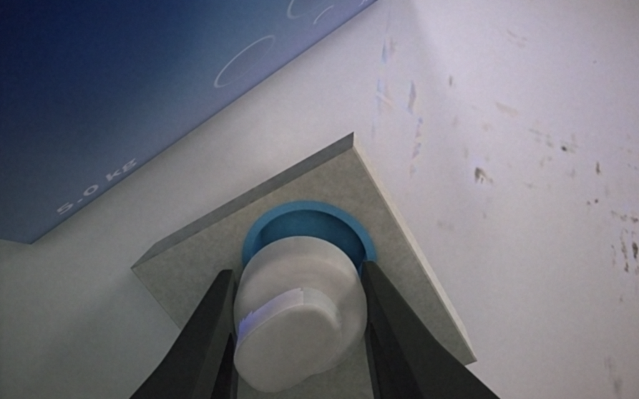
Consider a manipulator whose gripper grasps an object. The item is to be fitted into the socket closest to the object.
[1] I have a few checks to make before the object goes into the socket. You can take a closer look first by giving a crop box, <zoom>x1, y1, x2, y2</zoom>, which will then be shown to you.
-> <zoom>180, 139, 440, 399</zoom>
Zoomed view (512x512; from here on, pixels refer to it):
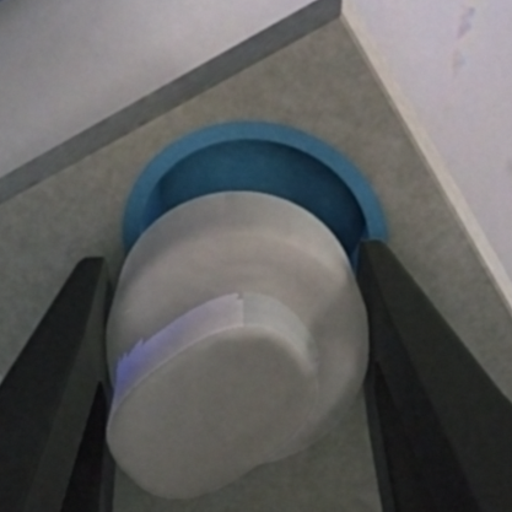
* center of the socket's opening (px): (253,245)
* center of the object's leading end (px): (237,303)
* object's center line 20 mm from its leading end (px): (240,381)
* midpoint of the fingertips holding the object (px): (235,277)
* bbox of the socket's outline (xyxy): [140, 138, 369, 342]
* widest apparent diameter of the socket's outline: 231 px
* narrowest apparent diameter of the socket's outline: 201 px
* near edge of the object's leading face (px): (259,191)
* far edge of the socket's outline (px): (232,339)
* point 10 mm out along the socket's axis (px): (246,280)
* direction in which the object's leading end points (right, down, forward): [-0.06, -0.24, 0.97]
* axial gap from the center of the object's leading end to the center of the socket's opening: 12.9 mm
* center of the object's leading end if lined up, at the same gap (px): (243,291)
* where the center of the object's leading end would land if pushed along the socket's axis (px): (247,256)
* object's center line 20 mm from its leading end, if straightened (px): (215,398)

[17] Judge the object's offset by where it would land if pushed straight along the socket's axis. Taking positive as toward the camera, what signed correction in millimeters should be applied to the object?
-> +2.1 mm

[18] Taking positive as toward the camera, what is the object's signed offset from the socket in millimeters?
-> -2.1 mm

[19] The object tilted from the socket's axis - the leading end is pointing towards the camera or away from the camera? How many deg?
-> away, 8°

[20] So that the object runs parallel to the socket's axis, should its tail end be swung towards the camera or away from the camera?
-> away

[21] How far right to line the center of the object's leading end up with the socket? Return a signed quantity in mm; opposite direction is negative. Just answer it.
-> 0.5

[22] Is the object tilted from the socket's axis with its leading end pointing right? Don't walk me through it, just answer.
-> no

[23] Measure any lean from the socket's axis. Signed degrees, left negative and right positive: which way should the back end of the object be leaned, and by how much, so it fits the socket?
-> -7°
